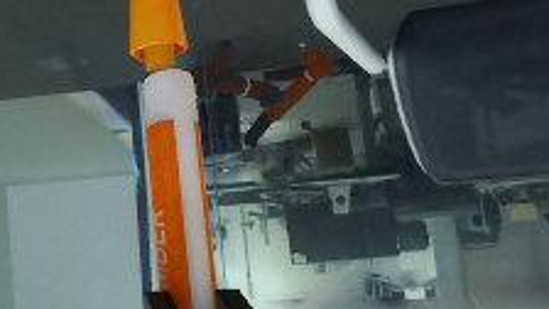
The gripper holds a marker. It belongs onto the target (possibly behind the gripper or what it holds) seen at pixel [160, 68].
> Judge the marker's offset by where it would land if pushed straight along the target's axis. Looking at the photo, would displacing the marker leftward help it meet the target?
Yes

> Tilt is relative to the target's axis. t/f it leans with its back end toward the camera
true

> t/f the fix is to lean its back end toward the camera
false

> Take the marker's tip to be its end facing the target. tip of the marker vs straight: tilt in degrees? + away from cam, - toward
+12°
